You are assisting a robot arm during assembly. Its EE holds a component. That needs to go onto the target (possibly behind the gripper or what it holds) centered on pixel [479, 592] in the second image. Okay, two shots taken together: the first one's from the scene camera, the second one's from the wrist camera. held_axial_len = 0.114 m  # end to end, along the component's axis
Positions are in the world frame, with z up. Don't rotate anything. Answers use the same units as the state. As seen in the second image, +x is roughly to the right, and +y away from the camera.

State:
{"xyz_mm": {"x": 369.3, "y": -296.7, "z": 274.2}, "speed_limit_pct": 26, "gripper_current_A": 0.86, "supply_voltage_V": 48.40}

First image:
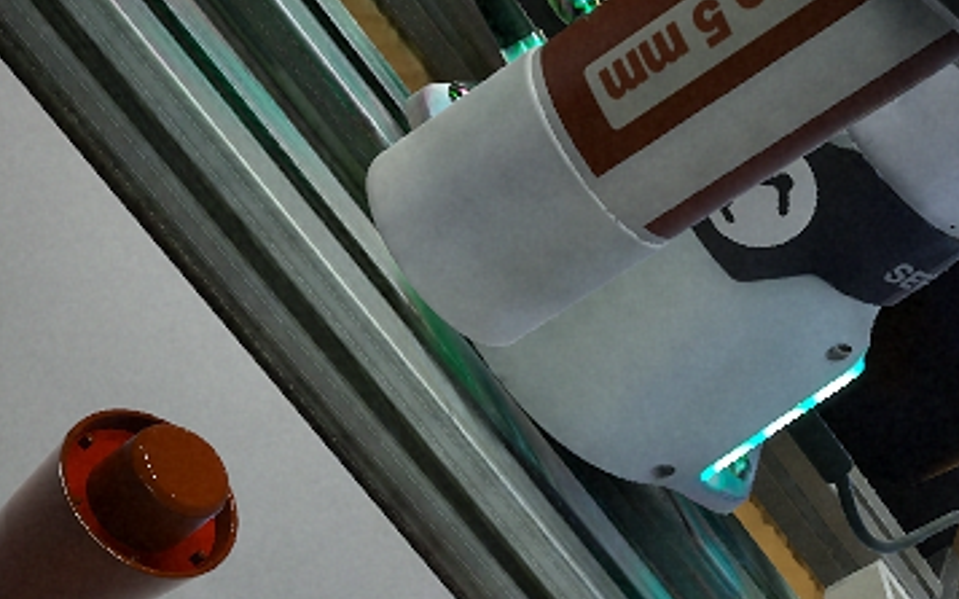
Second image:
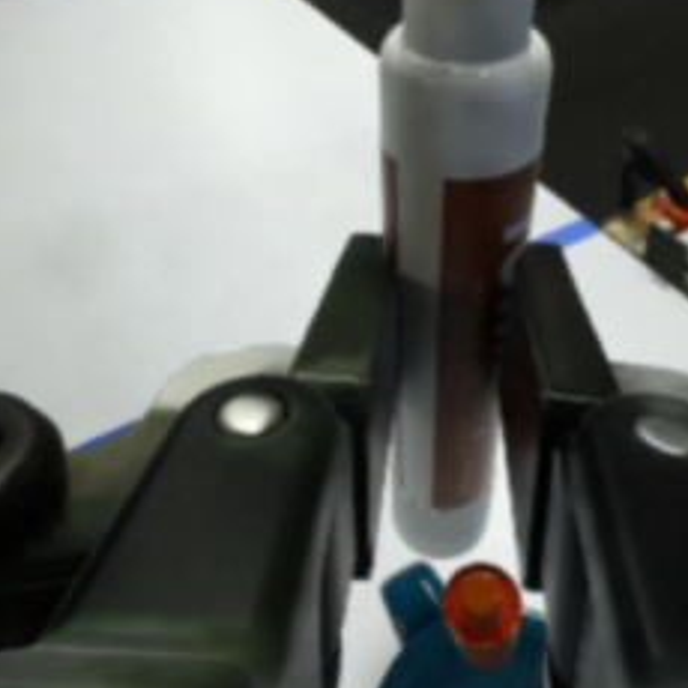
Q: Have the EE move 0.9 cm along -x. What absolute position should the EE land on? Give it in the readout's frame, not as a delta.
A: {"x": 360.3, "y": -296.7, "z": 274.2}
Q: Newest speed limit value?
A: 26%
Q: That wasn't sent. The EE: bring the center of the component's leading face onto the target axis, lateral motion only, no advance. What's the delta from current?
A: {"x": 5.4, "y": 1.3, "z": 0.0}
